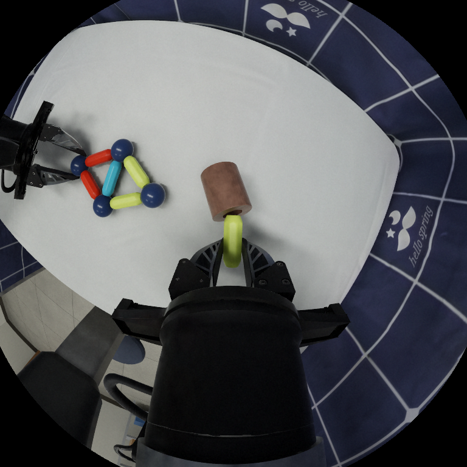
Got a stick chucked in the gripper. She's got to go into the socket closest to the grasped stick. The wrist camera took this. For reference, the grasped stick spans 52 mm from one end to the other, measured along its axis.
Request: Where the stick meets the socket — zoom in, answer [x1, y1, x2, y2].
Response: [180, 190, 280, 290]
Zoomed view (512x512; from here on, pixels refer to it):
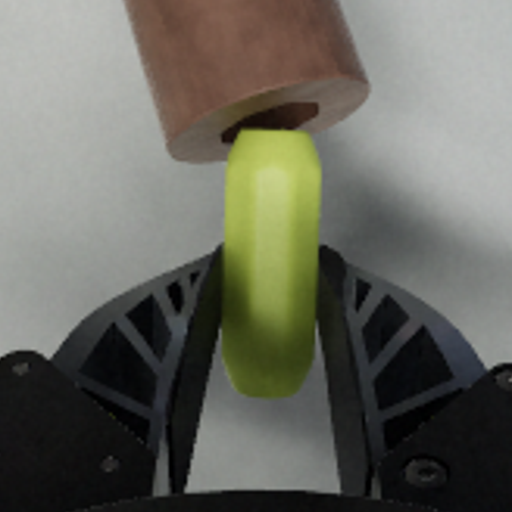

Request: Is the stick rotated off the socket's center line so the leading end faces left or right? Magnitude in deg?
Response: right, 20°

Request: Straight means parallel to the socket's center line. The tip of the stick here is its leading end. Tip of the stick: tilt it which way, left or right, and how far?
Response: 20° to the left

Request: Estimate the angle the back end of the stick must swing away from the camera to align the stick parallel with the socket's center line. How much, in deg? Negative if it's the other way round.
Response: -16

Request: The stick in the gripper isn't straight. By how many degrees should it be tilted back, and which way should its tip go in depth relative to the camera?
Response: 16°, tip away from the camera

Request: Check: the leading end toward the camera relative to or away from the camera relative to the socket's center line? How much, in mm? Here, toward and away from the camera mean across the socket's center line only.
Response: Unclear from this view: probably between 10.0 mm toward and 0.0 mm. A closer look or another angle would help.

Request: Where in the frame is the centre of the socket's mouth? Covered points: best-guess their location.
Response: (270, 123)

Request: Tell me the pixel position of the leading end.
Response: (274, 129)

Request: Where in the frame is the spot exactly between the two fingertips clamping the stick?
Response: (271, 246)

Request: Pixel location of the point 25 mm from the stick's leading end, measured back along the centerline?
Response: (270, 257)

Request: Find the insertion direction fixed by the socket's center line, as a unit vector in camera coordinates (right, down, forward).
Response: [-0.30, -0.94, 0.17]

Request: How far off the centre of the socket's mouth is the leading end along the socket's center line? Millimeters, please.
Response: 2.7 mm

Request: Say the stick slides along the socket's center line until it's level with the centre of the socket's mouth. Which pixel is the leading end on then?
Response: (270, 117)
